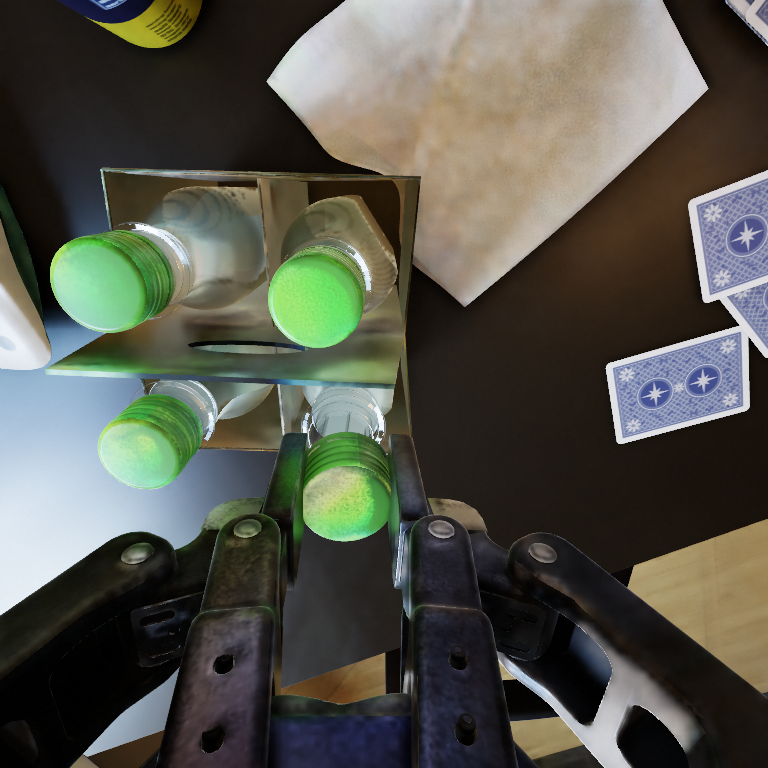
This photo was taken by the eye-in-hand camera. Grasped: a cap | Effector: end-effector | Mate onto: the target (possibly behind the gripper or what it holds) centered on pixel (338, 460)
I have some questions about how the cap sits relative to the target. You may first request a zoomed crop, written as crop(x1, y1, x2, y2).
crop(270, 400, 400, 530)
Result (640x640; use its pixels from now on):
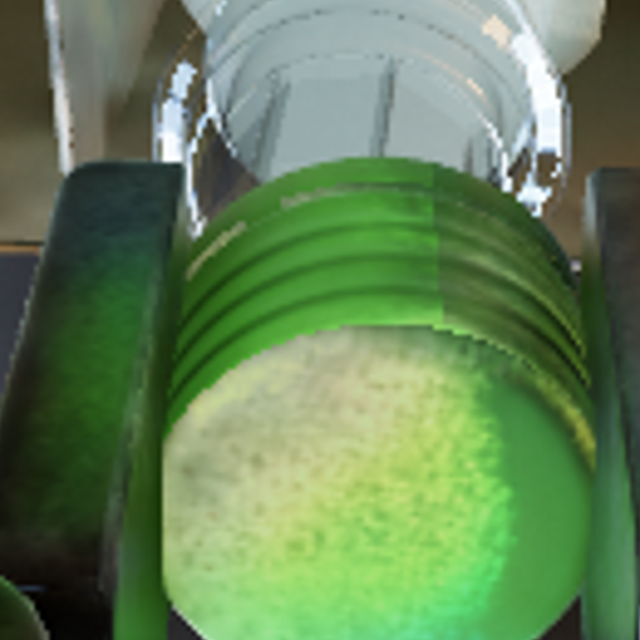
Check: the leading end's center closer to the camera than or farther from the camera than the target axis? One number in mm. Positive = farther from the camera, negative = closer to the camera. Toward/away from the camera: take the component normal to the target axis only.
-1
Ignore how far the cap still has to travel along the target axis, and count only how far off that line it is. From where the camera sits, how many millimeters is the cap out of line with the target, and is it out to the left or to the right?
3 mm, to the right
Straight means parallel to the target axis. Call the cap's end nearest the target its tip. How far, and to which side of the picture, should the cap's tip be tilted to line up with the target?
5° to the right
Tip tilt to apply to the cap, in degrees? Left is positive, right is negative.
-5°
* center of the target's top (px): (336, 295)
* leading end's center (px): (373, 336)
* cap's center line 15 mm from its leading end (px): (378, 494)
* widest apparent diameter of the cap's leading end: 427 px
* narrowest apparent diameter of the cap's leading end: 354 px
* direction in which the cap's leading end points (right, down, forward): [-0.09, -0.41, 0.91]
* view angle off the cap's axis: 35 degrees
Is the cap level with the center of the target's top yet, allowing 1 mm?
no
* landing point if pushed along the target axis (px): (379, 293)
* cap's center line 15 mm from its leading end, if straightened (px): (353, 488)
